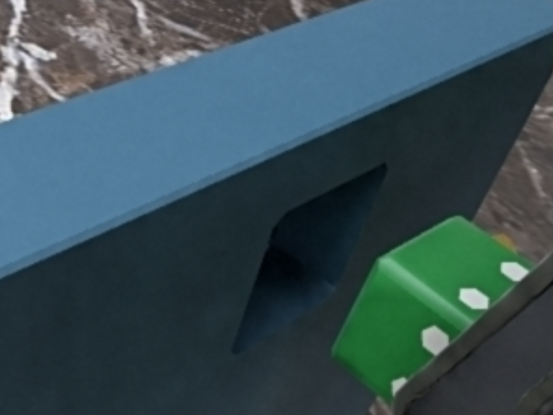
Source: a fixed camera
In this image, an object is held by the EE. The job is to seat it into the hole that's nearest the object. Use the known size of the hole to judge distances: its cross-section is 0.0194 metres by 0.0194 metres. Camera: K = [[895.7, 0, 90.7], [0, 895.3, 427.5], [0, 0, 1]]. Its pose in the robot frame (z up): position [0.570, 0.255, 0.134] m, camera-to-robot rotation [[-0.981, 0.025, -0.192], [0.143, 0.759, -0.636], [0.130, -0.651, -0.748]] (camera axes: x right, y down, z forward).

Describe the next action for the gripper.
Swing the object's back end 2° toward the top of the picture, pivoting on its leading end. Move the object 2.8 mm toward the bottom of the picture. Then guide it straight in.
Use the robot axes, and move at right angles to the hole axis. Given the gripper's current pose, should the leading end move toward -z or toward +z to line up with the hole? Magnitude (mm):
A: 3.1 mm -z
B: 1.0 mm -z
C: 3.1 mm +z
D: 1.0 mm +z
A
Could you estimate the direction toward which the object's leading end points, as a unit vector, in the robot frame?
[0.53, -0.85, 0.03]
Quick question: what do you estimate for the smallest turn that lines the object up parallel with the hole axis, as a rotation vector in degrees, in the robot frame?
[1, 1, 1]
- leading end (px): [389, 284]
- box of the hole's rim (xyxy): [227, 158, 392, 360]
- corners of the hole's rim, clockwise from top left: [277, 216], [392, 158], [332, 297], [227, 360]
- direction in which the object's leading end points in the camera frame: [-0.64, -0.65, 0.41]
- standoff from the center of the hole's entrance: 9.2 mm
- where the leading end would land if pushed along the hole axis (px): [320, 237]
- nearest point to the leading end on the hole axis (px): [375, 309]
